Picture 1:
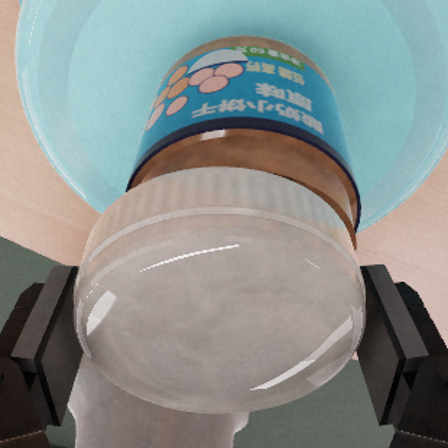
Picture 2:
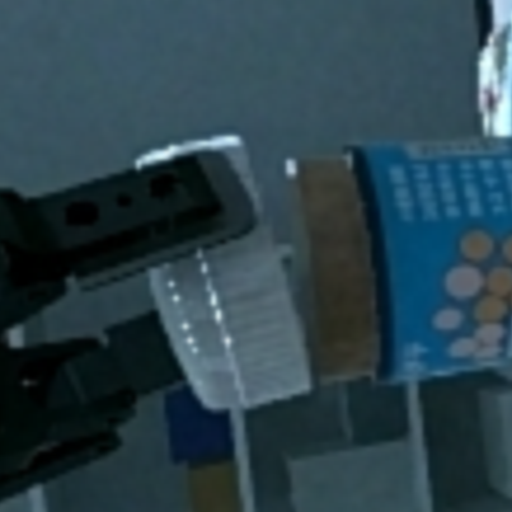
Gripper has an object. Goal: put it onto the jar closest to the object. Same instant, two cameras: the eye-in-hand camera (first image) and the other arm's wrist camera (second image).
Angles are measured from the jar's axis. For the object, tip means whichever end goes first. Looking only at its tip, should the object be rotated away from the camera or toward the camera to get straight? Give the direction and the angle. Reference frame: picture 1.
Toward the camera, 6.9°
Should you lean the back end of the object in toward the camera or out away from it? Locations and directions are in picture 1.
away
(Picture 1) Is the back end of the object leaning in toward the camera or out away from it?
toward
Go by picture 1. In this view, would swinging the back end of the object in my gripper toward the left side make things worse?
No
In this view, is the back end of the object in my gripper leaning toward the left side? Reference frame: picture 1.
No
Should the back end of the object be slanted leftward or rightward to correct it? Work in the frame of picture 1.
It should be slanted leftward.
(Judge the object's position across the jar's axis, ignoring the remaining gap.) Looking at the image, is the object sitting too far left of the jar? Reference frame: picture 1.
Yes
